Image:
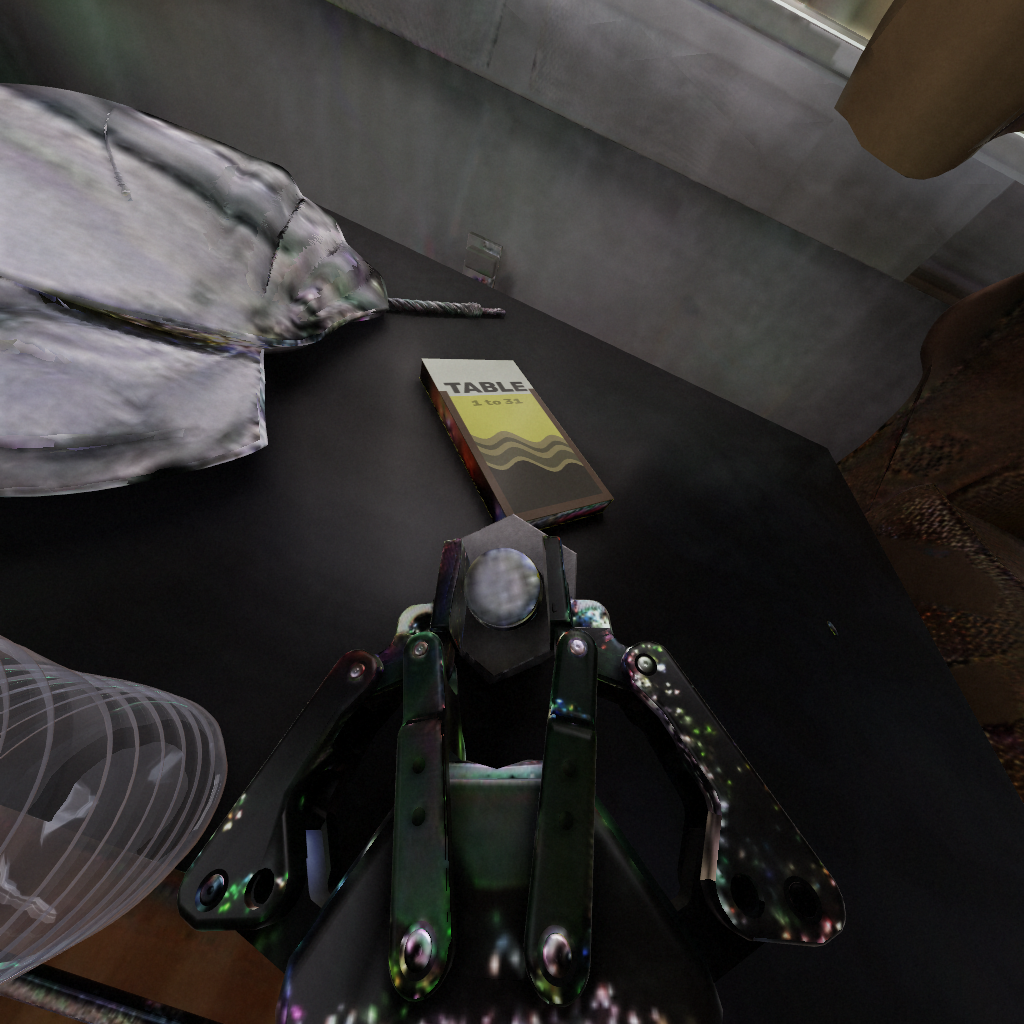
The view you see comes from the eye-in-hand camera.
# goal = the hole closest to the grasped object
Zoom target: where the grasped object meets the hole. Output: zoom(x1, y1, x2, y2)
zoom(410, 480, 570, 640)
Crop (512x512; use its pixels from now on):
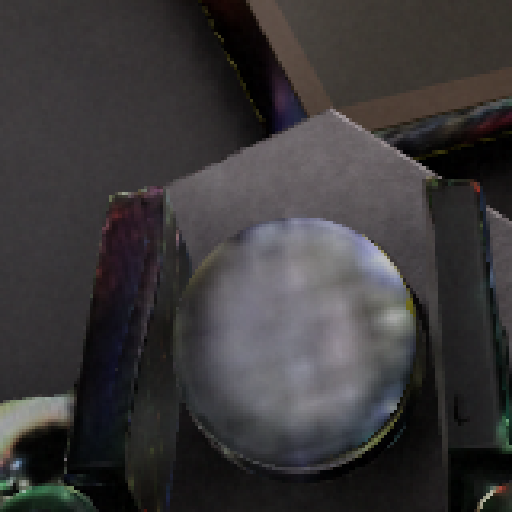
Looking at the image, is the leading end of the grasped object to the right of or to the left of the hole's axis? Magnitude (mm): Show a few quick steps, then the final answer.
Leading end at (305, 357), hole at (301, 346)
Gap along the axis ≈ 2.9 mm
Pushed straight in, it lands at (309, 360)
Its miss has a component of 7.6 px to the right
Scale that way ≈ 7.19 px/mm
Offset = 7.6 / 7.19 = 1.1 mm
Final answer: right, 1.1 mm
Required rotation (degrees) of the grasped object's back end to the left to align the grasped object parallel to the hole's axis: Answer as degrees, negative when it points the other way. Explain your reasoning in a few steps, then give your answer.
Leading end at (305, 357)
10 mm back along its center line: (298, 346)
If it were straight, that would be at (291, 343)
The difference has a component of 6.8 px to the right
At about 7.82 px/mm, that's 6.8 / 7.82 = 0.9 mm
Its back end leans asin(0.9 / 10) = 5° that way, so its leading end points to the left
Final answer: 5
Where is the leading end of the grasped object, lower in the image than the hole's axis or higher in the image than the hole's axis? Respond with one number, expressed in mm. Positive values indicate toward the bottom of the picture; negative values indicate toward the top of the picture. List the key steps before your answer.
Leading end at (305, 357), hole at (301, 346)
Gap along the axis ≈ 2.9 mm
Pushed straight in, it lands at (309, 360)
Its miss has a component of 14.3 px toward the bottom of the picture
Scale that way ≈ 7.39 px/mm
Offset = 14.3 / 7.39 = 1.9 mm
Final answer: 1.9
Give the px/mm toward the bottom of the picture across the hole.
7.4
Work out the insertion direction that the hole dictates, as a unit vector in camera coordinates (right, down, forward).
[0.16, 0.38, 0.91]
